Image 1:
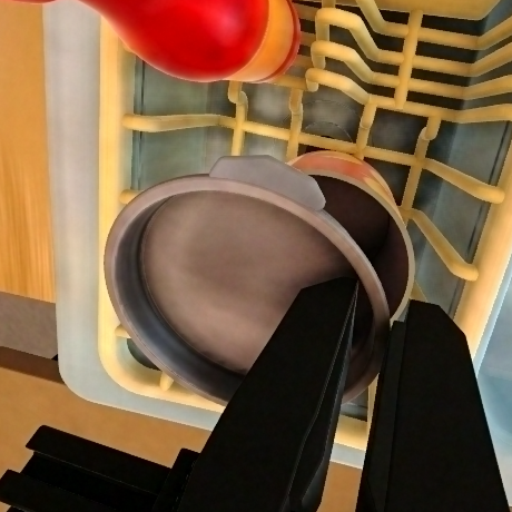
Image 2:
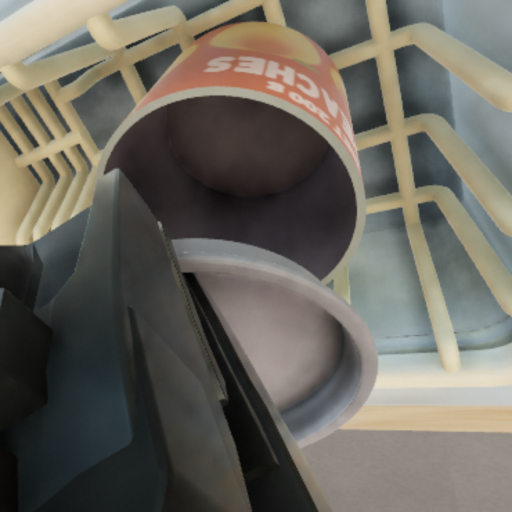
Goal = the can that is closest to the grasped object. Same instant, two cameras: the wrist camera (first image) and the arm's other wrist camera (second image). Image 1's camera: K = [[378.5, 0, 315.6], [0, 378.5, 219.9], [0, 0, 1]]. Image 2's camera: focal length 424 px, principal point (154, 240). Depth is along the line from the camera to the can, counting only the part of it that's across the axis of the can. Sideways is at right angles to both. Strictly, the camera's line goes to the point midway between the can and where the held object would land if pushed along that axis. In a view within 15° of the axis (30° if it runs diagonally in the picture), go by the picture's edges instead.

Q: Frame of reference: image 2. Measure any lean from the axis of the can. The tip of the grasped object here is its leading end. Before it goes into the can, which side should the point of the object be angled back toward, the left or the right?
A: It should be angled back toward the right.
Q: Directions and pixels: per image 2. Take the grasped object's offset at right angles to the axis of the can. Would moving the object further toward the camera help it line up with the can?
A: Yes
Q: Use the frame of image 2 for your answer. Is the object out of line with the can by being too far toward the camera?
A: No
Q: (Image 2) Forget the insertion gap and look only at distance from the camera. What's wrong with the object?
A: Too far from the camera.
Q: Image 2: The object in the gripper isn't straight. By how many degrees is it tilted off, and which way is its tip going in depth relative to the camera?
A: 3°, tip away from the camera
